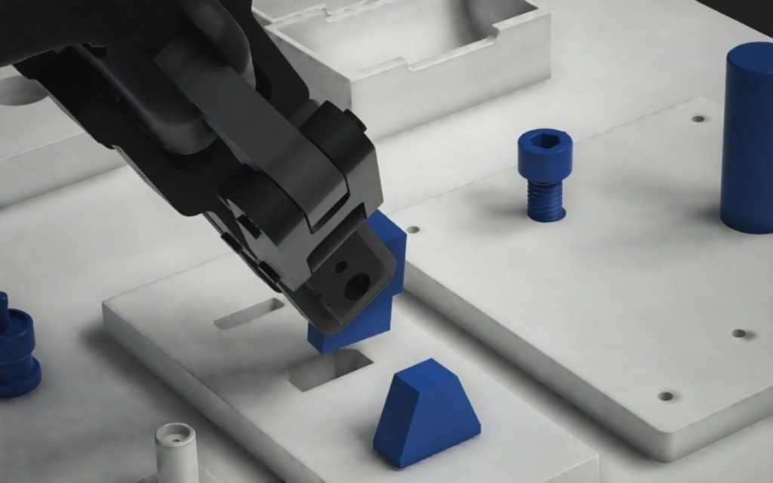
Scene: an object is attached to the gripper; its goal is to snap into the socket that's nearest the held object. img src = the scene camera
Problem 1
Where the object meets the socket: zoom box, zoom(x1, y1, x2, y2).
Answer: zoom(280, 220, 510, 450)
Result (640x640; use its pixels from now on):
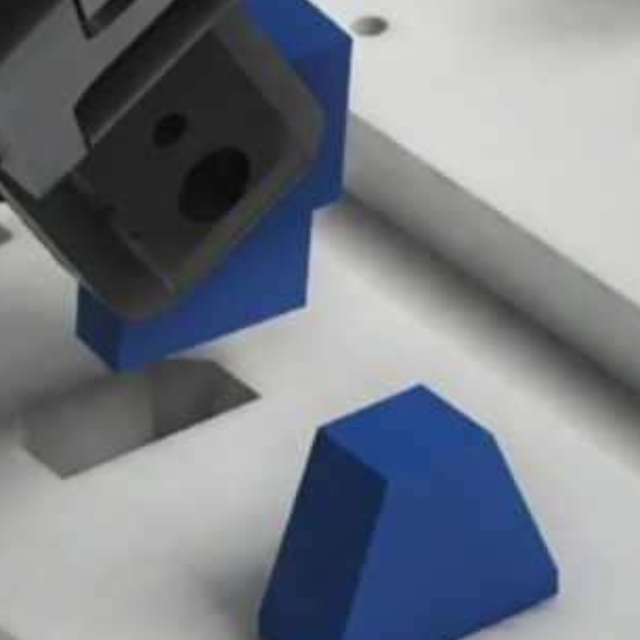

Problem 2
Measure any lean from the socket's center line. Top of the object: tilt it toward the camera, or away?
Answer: Away

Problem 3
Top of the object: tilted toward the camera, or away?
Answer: Toward

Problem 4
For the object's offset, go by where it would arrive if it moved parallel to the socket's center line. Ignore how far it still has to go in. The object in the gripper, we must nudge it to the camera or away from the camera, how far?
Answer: To the camera, 2 mm.

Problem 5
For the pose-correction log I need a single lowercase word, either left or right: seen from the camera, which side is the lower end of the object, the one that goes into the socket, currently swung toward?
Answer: left
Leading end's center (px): x=179, y=309
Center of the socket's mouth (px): x=125, y=408
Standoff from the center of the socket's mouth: 7 mm
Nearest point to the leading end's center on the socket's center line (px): x=121, y=329
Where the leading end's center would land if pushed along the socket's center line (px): x=182, y=388
